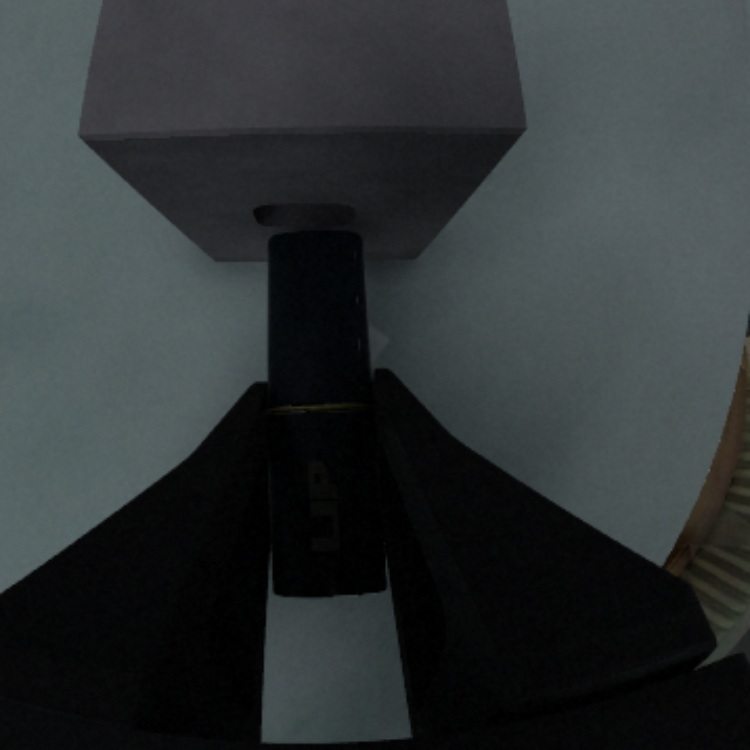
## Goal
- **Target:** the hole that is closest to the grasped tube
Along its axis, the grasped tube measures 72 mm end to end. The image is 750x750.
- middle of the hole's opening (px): (304, 215)
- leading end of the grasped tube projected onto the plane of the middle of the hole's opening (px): (315, 221)
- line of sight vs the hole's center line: 76 degrees
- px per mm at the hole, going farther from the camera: 1.2
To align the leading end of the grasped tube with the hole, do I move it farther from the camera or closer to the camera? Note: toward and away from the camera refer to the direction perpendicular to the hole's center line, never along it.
closer
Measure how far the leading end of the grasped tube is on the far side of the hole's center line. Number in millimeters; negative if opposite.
4.6
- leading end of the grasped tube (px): (315, 249)
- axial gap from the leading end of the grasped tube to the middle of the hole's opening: 6.4 mm
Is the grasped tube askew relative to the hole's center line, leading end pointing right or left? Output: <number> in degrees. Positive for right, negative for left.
-1
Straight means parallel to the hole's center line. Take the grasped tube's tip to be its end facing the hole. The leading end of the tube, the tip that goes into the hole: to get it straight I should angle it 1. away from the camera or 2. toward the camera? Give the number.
2
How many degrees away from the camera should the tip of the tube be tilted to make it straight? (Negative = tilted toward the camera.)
-15°
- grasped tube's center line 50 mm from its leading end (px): (324, 479)
